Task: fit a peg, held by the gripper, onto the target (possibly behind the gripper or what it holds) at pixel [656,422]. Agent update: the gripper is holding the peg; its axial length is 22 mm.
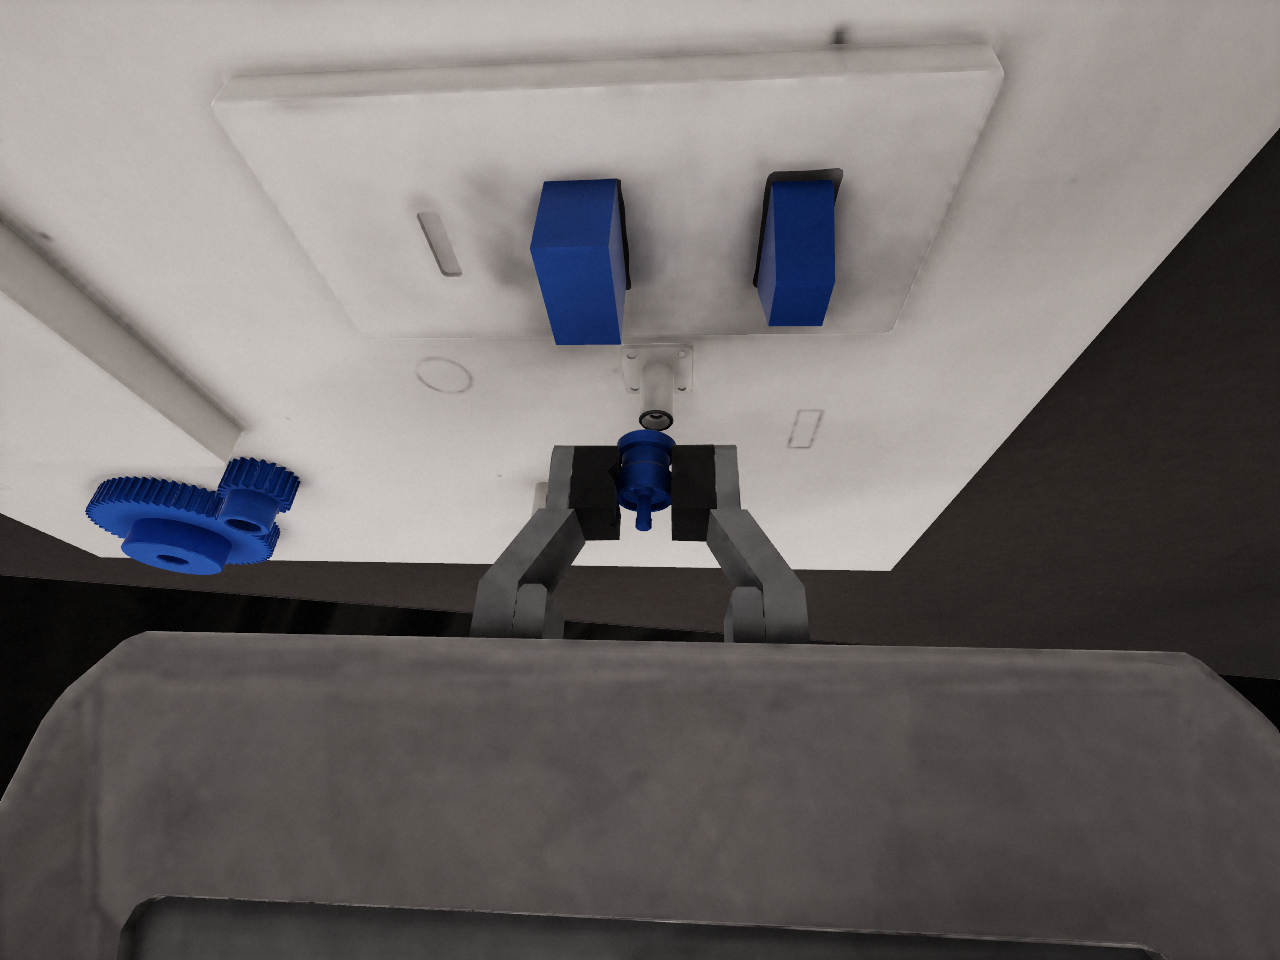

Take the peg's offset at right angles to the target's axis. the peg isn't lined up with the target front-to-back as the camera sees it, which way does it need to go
forward, toward the camera
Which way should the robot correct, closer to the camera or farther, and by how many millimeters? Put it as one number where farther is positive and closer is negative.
-3.9 mm
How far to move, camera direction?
3.9 mm toward the camera.
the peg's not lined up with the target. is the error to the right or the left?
to the left
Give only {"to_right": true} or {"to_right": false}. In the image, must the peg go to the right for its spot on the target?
{"to_right": true}
